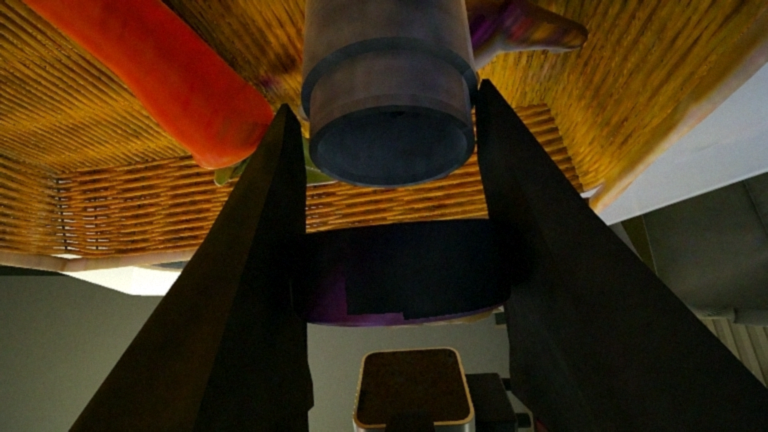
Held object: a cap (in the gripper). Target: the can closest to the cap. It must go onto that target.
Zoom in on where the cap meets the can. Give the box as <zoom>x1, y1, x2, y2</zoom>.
<zoom>250, 0, 570, 320</zoom>
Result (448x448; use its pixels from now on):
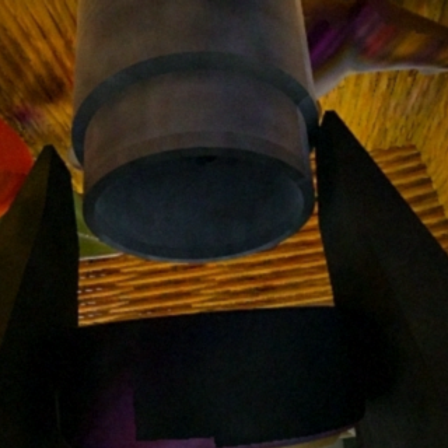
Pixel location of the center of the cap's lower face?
[202, 323]
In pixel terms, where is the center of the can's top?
[198, 217]
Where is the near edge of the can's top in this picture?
[195, 146]
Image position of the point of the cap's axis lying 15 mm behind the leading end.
[209, 413]
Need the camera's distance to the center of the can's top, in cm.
8.7 cm
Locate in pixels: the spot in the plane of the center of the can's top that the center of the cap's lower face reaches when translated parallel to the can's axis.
[197, 227]
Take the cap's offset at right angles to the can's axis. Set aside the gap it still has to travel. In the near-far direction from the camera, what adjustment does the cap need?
Move it nearer the camera.
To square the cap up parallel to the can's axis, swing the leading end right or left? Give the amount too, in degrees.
right, 2°
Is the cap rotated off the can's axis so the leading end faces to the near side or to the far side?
near side
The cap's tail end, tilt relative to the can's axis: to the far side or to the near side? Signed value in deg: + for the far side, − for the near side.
13
